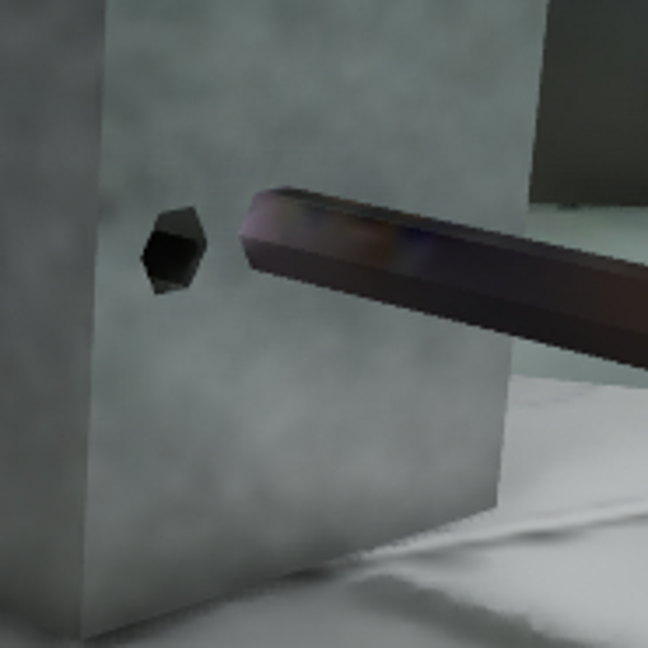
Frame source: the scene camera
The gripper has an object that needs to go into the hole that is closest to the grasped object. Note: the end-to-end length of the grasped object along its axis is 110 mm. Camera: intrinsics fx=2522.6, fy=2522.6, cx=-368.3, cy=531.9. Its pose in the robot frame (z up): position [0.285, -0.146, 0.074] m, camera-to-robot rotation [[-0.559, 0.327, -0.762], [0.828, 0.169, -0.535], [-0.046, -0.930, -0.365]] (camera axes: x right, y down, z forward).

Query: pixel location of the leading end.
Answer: (268, 227)

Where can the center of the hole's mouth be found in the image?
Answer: (174, 250)

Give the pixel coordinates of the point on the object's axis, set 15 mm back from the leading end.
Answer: (465, 274)

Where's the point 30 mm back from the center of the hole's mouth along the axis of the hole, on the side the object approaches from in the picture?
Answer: (561, 353)

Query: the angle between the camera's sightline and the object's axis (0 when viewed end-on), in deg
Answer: 50

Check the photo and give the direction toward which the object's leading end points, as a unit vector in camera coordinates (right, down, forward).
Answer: [-0.56, -0.27, 0.78]

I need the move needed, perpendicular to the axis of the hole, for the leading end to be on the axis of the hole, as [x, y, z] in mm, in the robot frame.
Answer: [-0.4, 0.2, -3.2]

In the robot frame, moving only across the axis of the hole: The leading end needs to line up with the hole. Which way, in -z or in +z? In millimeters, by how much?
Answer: 3 mm -z

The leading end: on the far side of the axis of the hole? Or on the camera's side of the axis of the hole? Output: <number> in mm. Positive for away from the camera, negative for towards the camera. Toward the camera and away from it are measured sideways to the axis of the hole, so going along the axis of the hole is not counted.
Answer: -2

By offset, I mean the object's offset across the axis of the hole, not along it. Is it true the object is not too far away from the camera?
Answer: Yes

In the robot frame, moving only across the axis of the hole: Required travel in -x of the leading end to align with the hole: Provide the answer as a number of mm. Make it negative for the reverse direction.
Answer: 0

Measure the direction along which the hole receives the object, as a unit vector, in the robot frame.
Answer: [-0.38, -0.93, 0.00]
